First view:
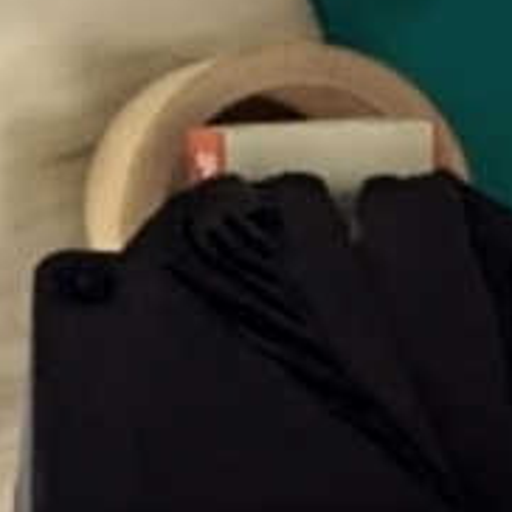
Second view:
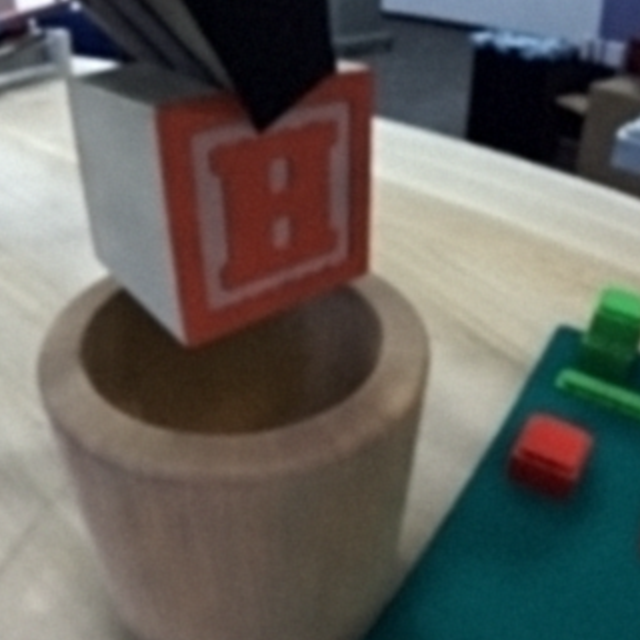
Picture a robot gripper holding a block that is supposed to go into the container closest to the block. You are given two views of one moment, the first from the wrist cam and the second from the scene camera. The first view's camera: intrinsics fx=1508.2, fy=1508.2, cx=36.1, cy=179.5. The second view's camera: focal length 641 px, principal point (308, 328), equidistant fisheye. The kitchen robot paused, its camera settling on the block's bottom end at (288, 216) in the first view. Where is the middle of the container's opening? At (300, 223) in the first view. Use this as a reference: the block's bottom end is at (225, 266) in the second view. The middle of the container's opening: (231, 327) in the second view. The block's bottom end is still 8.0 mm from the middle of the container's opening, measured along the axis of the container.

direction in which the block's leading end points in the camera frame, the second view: [0.02, 0.83, 0.56]
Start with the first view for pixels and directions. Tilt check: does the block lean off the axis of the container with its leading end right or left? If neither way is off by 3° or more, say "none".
none
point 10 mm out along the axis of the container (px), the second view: (227, 267)
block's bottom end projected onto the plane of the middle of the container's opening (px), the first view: (277, 213)
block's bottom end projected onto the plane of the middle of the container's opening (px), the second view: (228, 312)
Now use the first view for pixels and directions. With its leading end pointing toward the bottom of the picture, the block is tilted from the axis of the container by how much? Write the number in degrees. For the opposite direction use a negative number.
-1.4
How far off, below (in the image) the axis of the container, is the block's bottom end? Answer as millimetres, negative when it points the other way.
-1.7
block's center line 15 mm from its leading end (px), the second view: (216, 168)
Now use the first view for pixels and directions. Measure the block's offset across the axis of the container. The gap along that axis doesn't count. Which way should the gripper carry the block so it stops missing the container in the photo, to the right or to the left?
It should carry it to the right.
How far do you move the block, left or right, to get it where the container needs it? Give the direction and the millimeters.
3.8 mm right
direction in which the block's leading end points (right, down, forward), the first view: [-0.04, -0.05, 1.00]
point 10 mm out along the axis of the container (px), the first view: (316, 227)
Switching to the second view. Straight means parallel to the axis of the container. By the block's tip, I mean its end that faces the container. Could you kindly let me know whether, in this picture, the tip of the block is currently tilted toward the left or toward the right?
The tip is tilted toward the right.
